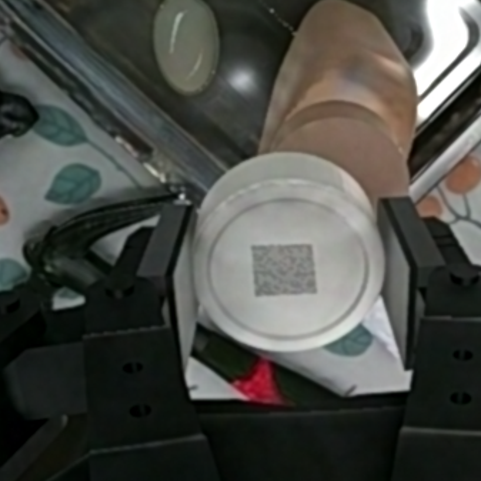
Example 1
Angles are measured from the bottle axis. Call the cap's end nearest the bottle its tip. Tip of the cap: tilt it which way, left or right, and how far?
3.5° to the right

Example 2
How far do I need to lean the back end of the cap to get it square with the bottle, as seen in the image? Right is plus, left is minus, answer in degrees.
-3.5°

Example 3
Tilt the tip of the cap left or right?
Right

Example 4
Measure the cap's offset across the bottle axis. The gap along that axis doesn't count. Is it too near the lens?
No

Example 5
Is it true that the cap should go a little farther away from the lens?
No

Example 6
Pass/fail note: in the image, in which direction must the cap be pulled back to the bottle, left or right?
Right
